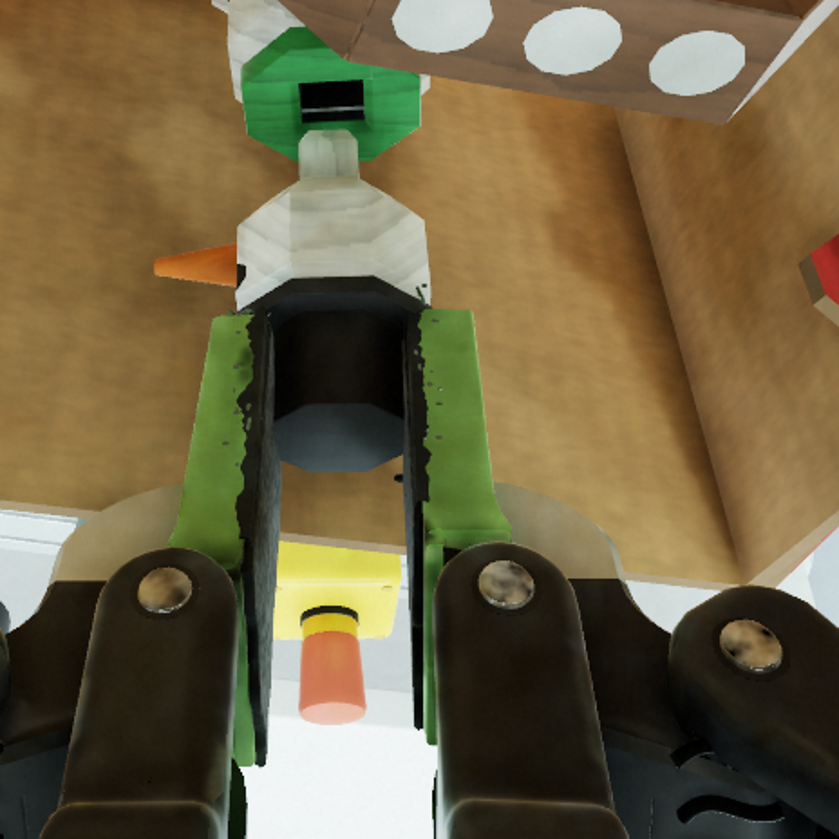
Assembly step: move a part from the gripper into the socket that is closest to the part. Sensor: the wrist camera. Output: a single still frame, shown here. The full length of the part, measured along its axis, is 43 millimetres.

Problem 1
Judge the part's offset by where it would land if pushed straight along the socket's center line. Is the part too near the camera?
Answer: No

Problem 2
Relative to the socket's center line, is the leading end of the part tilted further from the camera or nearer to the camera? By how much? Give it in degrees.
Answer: nearer, 1 degree

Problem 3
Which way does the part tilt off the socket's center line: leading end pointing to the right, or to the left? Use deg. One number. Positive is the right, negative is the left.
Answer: 0

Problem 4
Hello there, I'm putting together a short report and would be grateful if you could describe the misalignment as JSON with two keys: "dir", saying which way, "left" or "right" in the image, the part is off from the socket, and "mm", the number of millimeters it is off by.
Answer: {"dir": "left", "mm": 0.8}

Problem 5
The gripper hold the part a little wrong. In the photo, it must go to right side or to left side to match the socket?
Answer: Right side
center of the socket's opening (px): (332, 108)
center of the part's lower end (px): (328, 140)
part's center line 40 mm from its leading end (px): (337, 414)
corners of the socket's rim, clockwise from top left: (293, 86), (367, 81), (369, 129), (298, 133)
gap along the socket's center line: 2.7 mm
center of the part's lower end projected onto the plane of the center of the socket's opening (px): (327, 126)
